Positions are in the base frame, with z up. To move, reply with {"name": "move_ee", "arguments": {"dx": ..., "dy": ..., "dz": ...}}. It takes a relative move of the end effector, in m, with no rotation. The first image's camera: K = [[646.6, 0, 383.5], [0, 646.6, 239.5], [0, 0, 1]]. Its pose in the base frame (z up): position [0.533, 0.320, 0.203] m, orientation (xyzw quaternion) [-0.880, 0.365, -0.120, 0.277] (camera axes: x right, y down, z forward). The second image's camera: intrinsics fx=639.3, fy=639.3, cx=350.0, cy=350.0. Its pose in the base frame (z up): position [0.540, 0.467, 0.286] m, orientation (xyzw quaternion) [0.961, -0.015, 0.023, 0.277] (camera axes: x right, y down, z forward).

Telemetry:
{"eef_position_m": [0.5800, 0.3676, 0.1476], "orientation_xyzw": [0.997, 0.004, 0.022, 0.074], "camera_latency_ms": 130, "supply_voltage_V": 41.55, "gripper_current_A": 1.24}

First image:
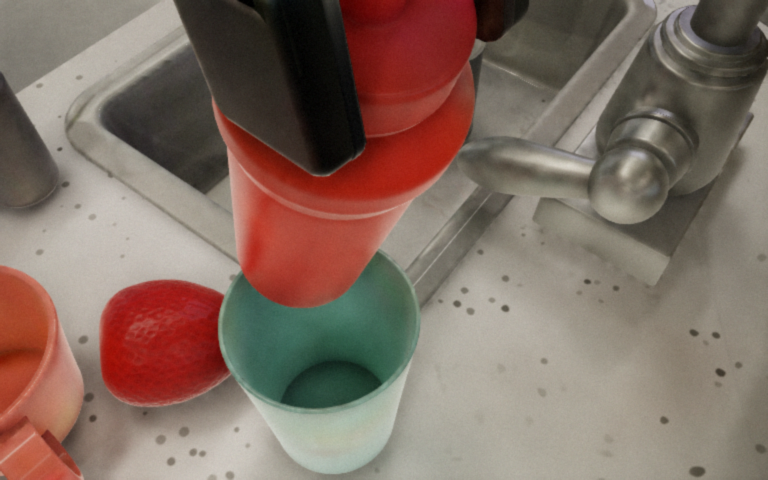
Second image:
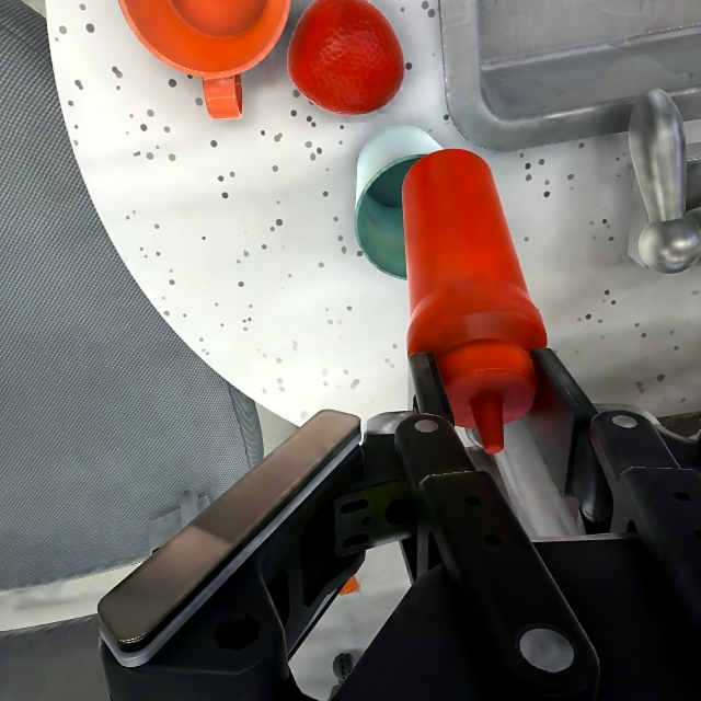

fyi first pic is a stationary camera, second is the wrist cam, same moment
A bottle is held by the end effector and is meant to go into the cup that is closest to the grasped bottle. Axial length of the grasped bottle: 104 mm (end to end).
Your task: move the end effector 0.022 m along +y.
{"name": "move_ee", "arguments": {"dx": 0.0000, "dy": 0.0220, "dz": 0.0000}}

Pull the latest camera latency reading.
130 ms

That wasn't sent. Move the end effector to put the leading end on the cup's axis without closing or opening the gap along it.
{"name": "move_ee", "arguments": {"dx": -0.0076, "dy": -0.0146, "dz": 0.0000}}
